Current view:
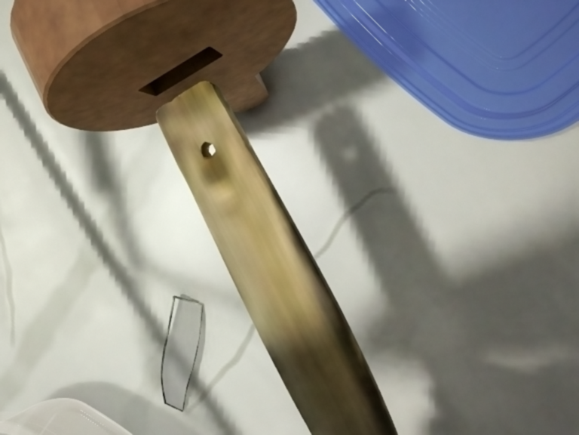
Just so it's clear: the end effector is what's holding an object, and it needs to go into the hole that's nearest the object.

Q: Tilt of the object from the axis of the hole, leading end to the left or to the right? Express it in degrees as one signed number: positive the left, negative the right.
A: 0

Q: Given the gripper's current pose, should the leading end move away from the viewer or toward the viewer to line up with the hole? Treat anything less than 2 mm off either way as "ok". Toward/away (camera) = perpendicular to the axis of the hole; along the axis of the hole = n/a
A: ok

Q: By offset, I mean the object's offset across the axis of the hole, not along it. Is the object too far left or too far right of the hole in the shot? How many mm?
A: Left, 2.0 mm

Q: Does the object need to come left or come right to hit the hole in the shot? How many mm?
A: Right, 2.0 mm

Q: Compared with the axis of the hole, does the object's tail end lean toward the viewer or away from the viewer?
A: away

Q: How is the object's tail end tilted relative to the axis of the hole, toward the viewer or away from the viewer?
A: away
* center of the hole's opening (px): (181,72)
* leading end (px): (184,94)
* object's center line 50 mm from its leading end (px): (252,239)
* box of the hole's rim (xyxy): [137, 46, 223, 96]
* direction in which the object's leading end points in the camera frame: [-0.42, -0.91, -0.02]
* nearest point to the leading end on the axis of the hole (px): (189,91)
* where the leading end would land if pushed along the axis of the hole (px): (175,75)
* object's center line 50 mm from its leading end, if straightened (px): (251,240)
